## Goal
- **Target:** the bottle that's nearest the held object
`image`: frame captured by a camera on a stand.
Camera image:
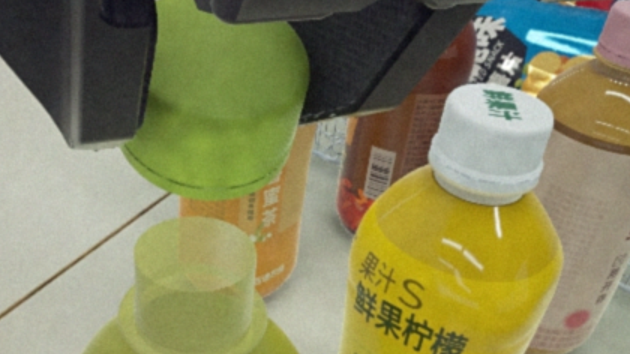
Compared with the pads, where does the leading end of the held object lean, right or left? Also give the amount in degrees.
0°
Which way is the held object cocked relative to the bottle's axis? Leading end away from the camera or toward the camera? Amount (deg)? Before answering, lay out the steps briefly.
If it were straight, the held object would be seen about 61° from end-on
It's seen about 42° from end-on
Its tail end leans 61 - 42 = 19° toward the camera, so its leading end points away from the camera
Answer: away, 19°
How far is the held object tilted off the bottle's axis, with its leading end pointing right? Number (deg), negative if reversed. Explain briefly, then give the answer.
Leading end at (204, 132)
10 mm back along its center line: (211, 89)
If it were straight, that would be at (206, 77)
The difference has a component of 4.7 px right
At about 6.32 px/mm, that's 4.7 / 6.32 = 0.7 mm
Its tail end leans asin(0.7 / 10) = 4° that way, so its leading end points left
Answer: -4
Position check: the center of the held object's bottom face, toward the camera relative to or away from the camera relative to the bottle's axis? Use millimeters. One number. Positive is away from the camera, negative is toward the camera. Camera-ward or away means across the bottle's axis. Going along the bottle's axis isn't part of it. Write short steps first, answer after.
Leading end at (204, 132), bottle at (195, 251)
Gap along the axis ≈ 29.1 mm
Pushed straight on, it lands at (200, 266)
Its miss has a component of 14.5 px toward the camera
Scale that way ≈ 3.21 px/mm
Offset = 14.5 / 3.21 = 4.5 mm
Answer: -4.5
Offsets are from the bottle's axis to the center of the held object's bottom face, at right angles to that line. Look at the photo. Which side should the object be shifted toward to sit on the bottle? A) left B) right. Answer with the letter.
A
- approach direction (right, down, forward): [-0.08, 0.80, 0.60]
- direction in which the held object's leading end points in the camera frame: [-0.17, 0.55, 0.81]
